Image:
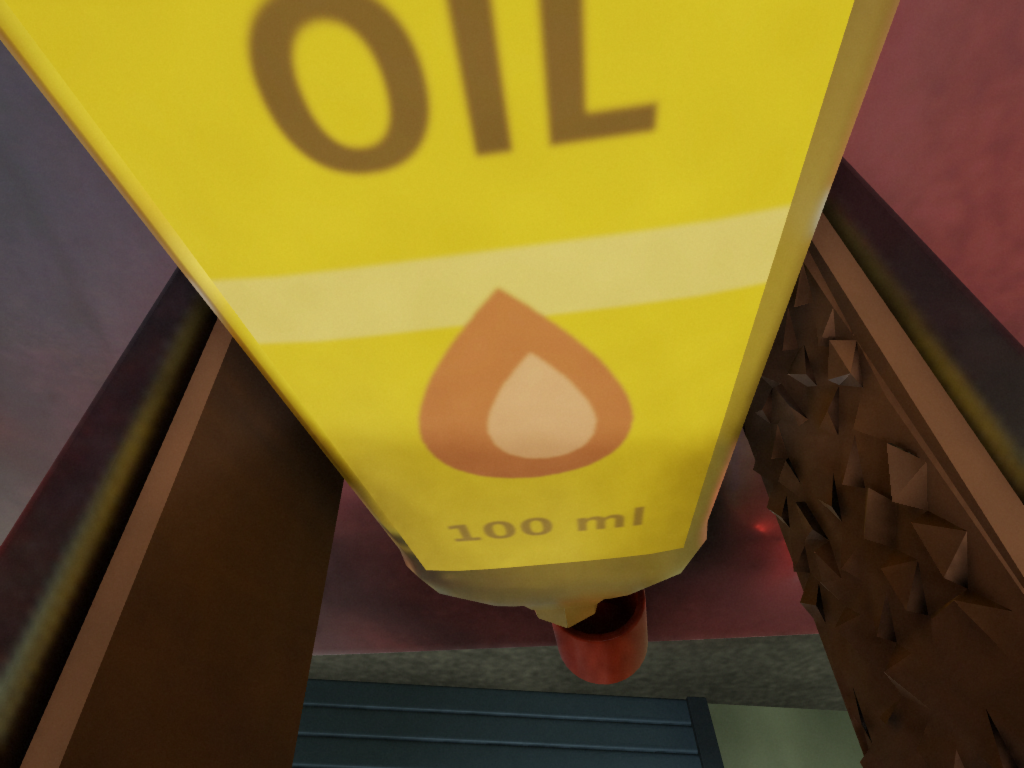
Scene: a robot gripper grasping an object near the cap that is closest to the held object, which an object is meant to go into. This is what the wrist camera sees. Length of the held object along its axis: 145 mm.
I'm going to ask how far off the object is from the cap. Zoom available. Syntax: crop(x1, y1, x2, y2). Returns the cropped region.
crop(380, 360, 750, 730)
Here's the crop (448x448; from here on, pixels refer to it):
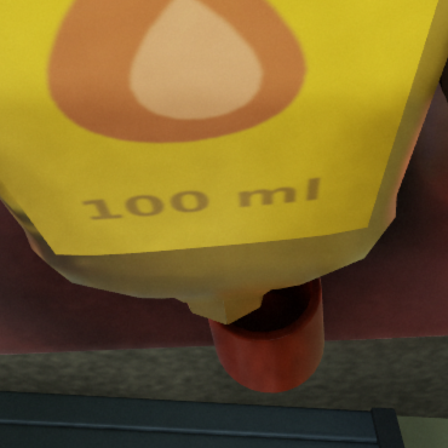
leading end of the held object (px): (222, 275)
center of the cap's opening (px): (260, 284)
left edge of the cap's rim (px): (210, 291)
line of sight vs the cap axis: 32°
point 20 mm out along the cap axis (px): (249, 211)
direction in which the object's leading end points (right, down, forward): [0.13, 0.59, 0.80]
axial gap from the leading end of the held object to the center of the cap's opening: 4.1 mm
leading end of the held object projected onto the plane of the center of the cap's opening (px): (225, 288)
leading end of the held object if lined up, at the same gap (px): (258, 270)
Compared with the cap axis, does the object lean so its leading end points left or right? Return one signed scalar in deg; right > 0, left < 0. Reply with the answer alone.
-1
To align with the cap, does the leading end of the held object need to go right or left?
right
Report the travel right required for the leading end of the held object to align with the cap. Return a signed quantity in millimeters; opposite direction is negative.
6.1
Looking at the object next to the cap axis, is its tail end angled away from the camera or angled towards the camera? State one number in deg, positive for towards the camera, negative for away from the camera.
16
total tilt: 16°
